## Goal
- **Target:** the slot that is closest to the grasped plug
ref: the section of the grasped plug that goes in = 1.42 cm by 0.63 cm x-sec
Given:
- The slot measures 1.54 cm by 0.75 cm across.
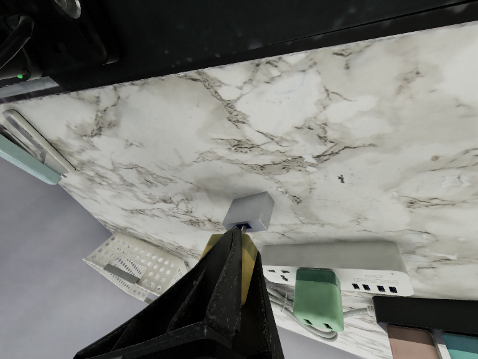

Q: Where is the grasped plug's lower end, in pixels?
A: (239, 226)
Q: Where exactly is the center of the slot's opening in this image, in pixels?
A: (243, 226)
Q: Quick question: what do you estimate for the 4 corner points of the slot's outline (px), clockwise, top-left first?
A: (235, 224), (247, 223), (251, 228), (239, 229)
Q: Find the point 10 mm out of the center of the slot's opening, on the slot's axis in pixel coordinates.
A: (240, 235)
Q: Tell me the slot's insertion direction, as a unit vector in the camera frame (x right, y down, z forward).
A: [0.32, -0.64, 0.70]
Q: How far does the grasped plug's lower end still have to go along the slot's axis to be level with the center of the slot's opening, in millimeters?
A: 1.6 mm
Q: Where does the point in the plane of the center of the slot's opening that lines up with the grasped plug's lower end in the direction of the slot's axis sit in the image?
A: (240, 225)
